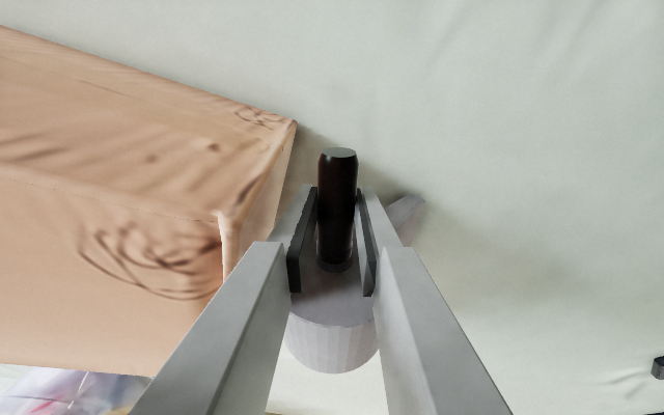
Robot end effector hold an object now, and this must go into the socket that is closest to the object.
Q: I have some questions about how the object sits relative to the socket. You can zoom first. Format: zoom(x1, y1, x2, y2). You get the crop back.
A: zoom(250, 100, 460, 310)
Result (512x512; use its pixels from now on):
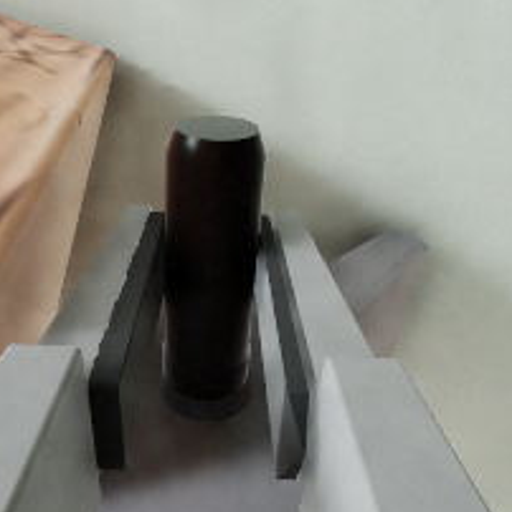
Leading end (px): (205, 367)
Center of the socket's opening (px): (207, 382)
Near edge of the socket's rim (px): (205, 422)
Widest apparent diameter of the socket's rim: 96 px
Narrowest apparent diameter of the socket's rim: 73 px
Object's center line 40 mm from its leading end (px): (214, 173)
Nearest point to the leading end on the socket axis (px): (208, 356)
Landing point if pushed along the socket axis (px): (204, 394)
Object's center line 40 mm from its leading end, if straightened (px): (212, 176)
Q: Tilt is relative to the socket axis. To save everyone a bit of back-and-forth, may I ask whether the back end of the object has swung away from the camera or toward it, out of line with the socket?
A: Away
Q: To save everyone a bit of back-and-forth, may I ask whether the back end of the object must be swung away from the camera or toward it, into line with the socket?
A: Toward
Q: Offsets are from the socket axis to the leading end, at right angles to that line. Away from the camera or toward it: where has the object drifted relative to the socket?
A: Toward it
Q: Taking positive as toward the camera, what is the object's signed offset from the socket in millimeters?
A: +3 mm
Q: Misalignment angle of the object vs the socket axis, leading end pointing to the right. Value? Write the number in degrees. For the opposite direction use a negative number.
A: 0
